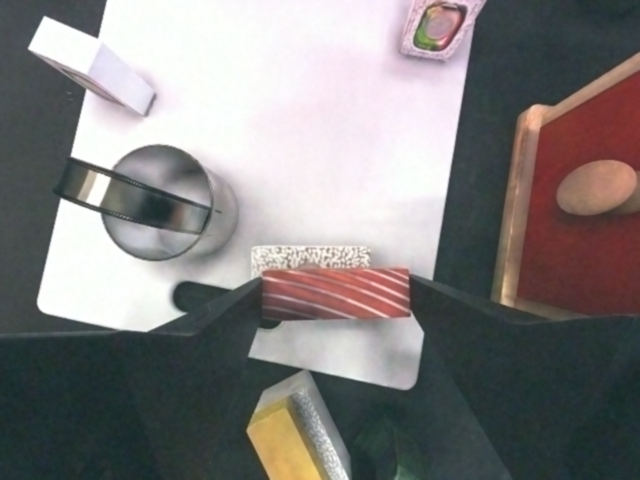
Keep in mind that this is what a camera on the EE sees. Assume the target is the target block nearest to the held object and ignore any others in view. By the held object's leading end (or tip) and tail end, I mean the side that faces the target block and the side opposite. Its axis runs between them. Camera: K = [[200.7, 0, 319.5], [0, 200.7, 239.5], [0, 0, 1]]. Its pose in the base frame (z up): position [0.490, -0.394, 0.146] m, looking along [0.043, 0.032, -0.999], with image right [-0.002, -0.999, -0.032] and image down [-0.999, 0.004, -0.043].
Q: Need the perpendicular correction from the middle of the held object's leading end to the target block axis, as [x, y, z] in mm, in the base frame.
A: [5.8, 13.9, 0.0]
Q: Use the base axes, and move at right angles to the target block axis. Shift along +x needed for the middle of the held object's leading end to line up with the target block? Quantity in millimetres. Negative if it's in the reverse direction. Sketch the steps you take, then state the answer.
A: Move right ≈ -13.9 mm, along [0.00, -1.00, 0.00]
Move down in the image ≈ -5.7 mm, along [-1.00, 0.00, 0.00]
x: -13.9 × 0.0 + -5.7 × -1.0 = 5.7 mm
Answer: 5.7
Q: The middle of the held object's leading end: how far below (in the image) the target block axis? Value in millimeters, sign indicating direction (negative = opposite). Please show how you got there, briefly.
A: Leading end at (334, 289), target block at (310, 278)
Gap along the axis ≈ 5.3 mm
Pushed straight on, it lands at (334, 288)
Its miss has a component of 9.9 px down in the image
Scale that way ≈ 1.73 px/mm
Offset = 9.9 / 1.73 = 5.7 mm
Answer: 5.7
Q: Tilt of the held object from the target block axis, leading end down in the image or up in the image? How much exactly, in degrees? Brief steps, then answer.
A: Leading end at (334, 289)
10 mm back along its center line: (337, 294)
If it were straight, that would be at (335, 294)
The difference has a component of 0.1 px up in the image
At about 2.0 px/mm, that's 0.1 / 2.0 = 0.0 mm
Its tail end leans asin(0.0 / 10) = 0° that way
Answer: 0°
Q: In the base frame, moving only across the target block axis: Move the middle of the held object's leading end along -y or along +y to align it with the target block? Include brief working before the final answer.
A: Move right ≈ -13.9 mm, along [0.00, -1.00, 0.00]
Move down in the image ≈ -5.7 mm, along [-1.00, 0.00, 0.00]
y: -13.9 × -1.0 + -5.7 × 0.0 = 13.9 mm
Answer: +y
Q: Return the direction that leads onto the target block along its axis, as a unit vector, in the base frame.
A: [0.00, 0.00, -1.00]
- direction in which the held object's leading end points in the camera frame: [-0.05, 0.05, 1.00]
